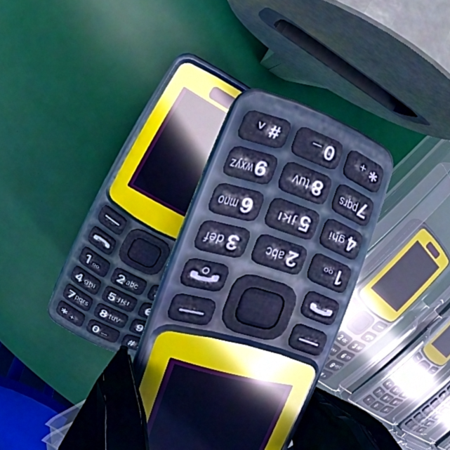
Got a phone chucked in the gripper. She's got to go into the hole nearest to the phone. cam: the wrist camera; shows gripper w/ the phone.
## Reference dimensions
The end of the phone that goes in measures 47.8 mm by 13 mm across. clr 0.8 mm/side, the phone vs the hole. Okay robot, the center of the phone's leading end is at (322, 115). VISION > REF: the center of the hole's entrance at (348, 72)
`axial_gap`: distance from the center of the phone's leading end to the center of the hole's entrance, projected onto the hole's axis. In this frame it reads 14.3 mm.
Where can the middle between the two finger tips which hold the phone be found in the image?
(216, 373)
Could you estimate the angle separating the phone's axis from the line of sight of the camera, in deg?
73°
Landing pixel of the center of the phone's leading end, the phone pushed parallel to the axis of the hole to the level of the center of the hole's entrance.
(347, 71)
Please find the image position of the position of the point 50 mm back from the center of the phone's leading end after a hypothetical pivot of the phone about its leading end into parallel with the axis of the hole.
(231, 267)
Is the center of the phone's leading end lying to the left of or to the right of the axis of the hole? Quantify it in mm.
left, 0.1 mm
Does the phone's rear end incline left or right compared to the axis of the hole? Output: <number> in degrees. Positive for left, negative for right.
-10
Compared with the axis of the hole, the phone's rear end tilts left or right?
right
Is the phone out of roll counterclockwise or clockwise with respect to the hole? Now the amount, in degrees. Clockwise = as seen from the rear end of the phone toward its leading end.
counterclockwise, 7°
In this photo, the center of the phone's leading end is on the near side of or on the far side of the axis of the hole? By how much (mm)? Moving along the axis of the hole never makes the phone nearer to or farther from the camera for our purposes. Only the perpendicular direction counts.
near side, 0.1 mm
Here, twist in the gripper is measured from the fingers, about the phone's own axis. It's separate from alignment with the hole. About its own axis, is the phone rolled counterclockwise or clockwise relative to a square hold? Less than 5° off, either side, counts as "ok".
counterclockwise
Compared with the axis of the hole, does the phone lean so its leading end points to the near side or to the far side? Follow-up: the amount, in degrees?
far side, 11°
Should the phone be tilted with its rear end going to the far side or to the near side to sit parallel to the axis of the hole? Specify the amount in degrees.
far side, 11°
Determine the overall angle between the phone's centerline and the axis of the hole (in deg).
15°
